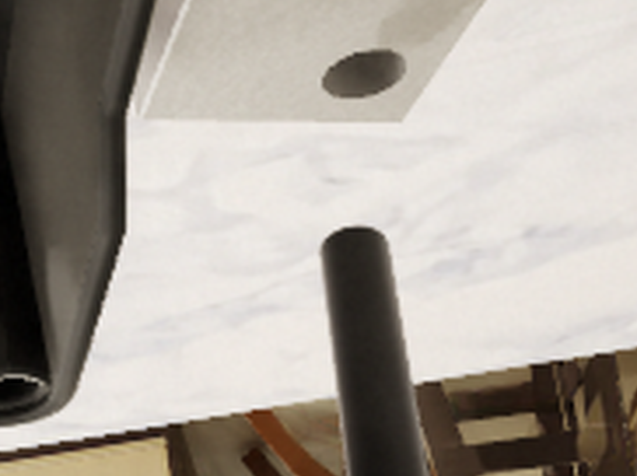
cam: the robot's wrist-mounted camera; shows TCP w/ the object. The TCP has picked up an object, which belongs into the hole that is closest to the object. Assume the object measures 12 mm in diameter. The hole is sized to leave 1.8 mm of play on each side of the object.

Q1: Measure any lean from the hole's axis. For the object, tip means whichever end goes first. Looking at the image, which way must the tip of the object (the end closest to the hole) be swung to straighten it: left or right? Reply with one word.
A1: left

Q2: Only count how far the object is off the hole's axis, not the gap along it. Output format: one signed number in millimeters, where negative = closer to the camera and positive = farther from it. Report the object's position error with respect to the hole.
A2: -4

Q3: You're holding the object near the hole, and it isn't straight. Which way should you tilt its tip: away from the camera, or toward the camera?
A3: toward

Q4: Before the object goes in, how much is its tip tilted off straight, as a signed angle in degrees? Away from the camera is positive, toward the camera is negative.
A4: +14°

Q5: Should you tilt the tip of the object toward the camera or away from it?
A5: toward

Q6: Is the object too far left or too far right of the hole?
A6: left
